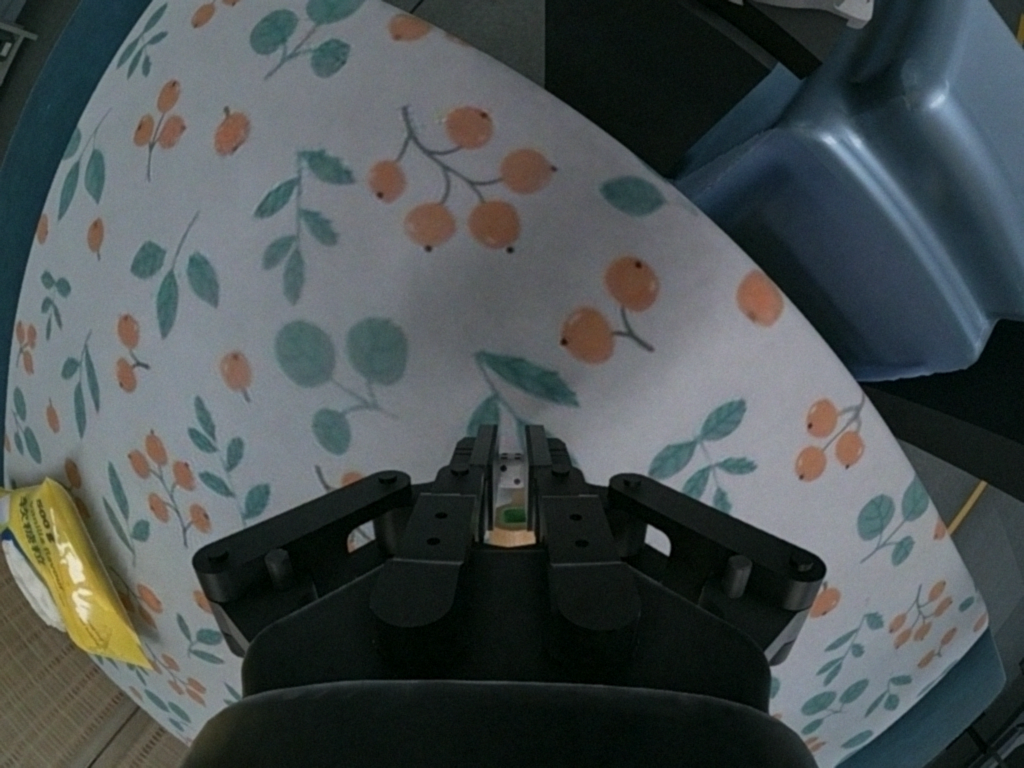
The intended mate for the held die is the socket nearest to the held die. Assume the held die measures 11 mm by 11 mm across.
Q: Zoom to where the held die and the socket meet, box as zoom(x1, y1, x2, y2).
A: zoom(450, 450, 580, 580)
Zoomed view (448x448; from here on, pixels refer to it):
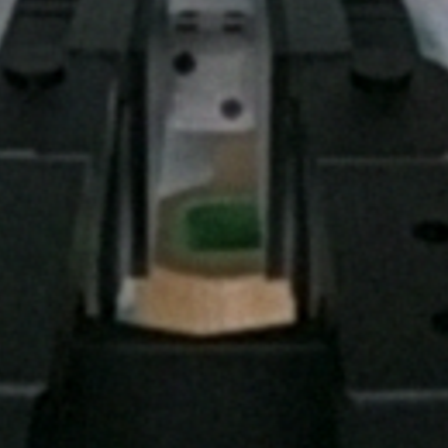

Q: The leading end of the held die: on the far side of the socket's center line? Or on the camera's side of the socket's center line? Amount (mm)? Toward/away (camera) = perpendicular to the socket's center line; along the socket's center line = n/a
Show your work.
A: Leading end at [210, 118], socket at [234, 225]
Gap along the axis ≈ 15.8 mm
Pushed straight in, it lands at [220, 246]
Its miss has a component of 19.4 px towards the camera
Scale that way ≈ 4.17 px/mm
Offset = 19.4 / 4.17 = 4.7 mm
=> camera's side, 4.7 mm

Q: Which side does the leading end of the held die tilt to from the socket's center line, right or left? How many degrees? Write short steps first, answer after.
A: Leading end at [210, 118]
10 mm back along its center line: [210, 29]
If it were straight, that would be at [203, 31]
The difference has a component of 7.9 px right
At about 9.52 px/mm, that's 7.9 / 9.52 = 0.8 mm
Its back end leans asin(0.8 / 10) = 5° that way, so its leading end points left
=> left, 5 degrees
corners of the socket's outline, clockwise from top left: [188, 204], [287, 200], [284, 248], [179, 252]
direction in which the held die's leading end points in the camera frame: [-0.01, 0.99, 0.13]
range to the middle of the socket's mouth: 17.6 cm
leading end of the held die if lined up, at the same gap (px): [225, 99]
